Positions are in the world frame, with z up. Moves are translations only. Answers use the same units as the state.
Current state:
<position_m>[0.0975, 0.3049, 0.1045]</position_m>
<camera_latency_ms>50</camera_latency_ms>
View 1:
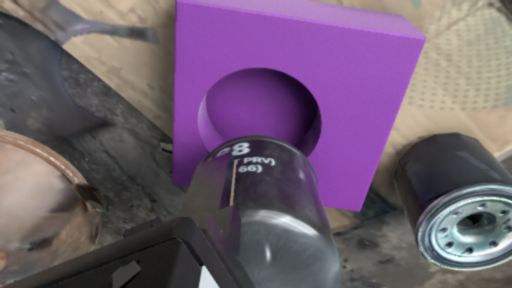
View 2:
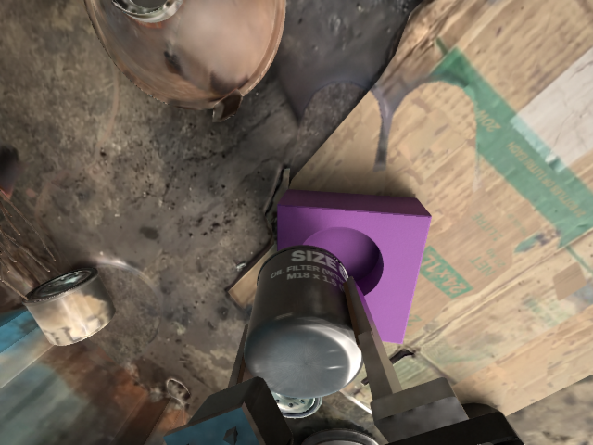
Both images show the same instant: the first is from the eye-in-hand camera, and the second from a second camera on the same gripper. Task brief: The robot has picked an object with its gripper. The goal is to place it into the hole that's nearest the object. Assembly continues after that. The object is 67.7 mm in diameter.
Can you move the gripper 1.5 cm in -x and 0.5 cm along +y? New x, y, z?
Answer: [0.0825, 0.3099, 0.1045]
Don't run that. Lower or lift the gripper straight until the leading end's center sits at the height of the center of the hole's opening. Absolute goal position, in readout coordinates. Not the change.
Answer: [0.0975, 0.3049, 0.0803]
